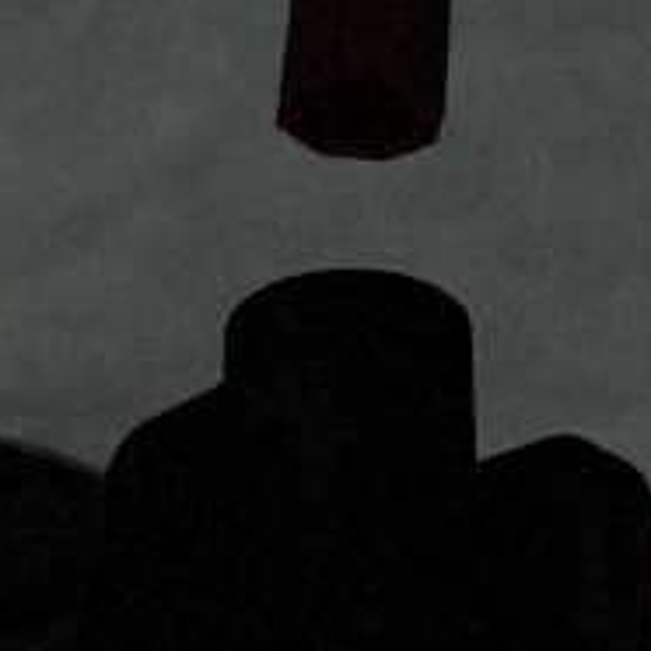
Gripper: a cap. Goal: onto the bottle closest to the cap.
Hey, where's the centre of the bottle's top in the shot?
x=360, y=117
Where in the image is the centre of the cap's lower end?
x=348, y=328
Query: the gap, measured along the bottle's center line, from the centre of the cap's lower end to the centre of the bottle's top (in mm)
14.1 mm
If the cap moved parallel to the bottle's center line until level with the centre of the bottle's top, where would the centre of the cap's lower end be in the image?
x=364, y=146
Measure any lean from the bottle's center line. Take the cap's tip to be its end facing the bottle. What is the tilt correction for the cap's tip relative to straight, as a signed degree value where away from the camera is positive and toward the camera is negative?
-2.2°
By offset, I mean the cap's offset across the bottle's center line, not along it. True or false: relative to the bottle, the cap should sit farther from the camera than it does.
False
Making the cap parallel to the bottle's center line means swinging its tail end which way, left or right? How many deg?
Left, 4.0°
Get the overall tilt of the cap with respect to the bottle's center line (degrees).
4.6°
